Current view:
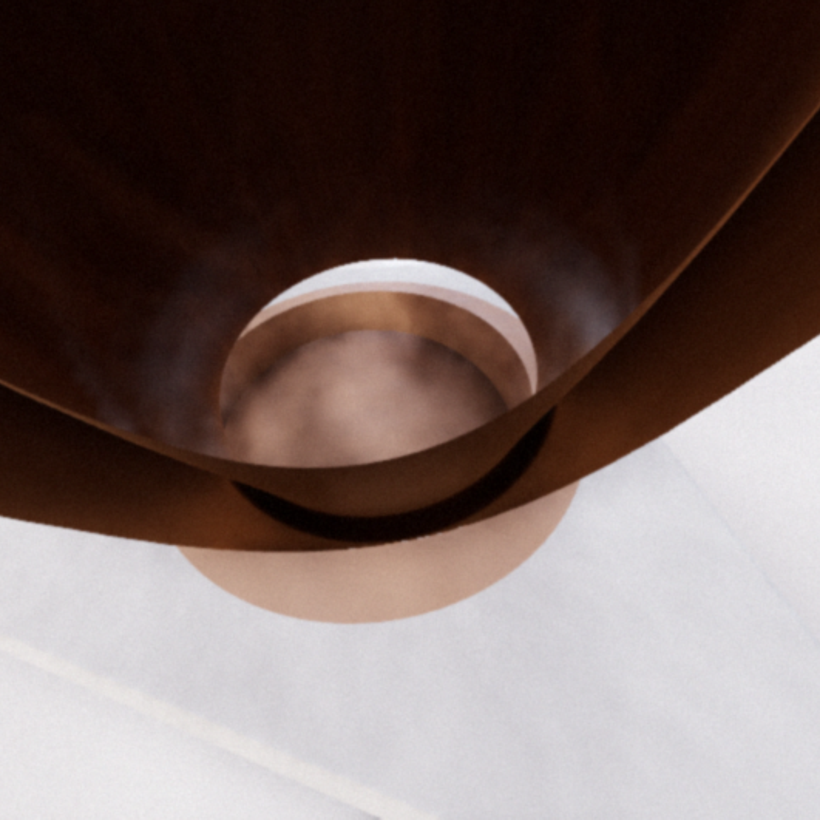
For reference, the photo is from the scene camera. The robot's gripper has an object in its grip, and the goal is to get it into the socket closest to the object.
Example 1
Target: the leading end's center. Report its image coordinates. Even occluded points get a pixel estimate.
x=362, y=346
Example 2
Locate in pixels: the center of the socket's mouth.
x=350, y=362
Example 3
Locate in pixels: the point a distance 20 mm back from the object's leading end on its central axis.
x=341, y=263
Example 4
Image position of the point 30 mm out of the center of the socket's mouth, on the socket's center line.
x=327, y=236
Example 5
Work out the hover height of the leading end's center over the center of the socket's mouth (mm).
8.6
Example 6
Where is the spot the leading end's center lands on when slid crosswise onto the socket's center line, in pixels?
x=344, y=333
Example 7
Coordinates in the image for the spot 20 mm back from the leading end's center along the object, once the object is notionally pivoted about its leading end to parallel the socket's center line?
x=348, y=251
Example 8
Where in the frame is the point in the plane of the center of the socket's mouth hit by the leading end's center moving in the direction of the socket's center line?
x=366, y=376
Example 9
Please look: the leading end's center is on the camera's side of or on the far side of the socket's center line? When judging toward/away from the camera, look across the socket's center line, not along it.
Camera's side
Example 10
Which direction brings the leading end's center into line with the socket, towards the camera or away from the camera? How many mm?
5.5 mm away
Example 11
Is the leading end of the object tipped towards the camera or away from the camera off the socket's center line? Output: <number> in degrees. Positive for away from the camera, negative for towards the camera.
11
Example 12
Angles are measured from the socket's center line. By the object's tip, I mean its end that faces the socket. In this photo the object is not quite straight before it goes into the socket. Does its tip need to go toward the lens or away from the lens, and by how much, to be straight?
Toward the lens, 11°
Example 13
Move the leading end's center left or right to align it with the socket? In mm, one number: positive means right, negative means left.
-3.2
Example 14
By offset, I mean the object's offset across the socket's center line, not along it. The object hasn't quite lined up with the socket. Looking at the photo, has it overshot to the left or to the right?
It has overshot to the right.
